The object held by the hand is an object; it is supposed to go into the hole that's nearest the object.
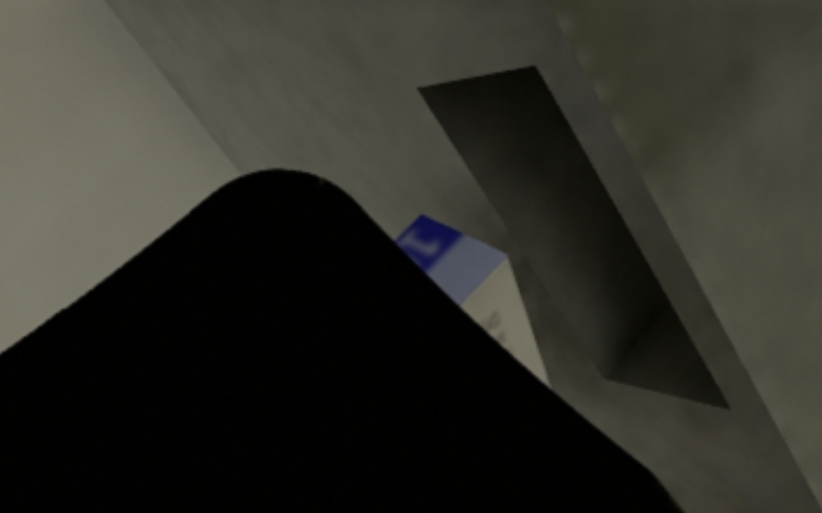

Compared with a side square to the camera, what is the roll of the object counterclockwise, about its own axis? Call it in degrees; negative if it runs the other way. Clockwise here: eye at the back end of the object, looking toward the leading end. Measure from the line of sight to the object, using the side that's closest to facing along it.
+36

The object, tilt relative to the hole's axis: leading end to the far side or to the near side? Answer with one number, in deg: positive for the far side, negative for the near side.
0

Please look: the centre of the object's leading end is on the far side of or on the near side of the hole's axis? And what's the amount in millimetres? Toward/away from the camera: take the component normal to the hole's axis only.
far side, 15.8 mm

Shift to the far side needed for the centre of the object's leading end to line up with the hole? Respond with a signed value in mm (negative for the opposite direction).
-15.8

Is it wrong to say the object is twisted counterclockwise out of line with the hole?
Yes

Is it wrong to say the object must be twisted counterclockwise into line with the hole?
No

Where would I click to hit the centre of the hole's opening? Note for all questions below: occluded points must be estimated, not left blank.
(576, 251)

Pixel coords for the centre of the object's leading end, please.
(502, 336)

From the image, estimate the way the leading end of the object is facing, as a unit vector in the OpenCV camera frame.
[0.69, -0.70, 0.18]

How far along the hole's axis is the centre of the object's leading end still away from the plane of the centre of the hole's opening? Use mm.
4.2 mm

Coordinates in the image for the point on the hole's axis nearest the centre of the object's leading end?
(544, 284)

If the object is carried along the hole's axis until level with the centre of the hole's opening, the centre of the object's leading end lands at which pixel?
(529, 308)
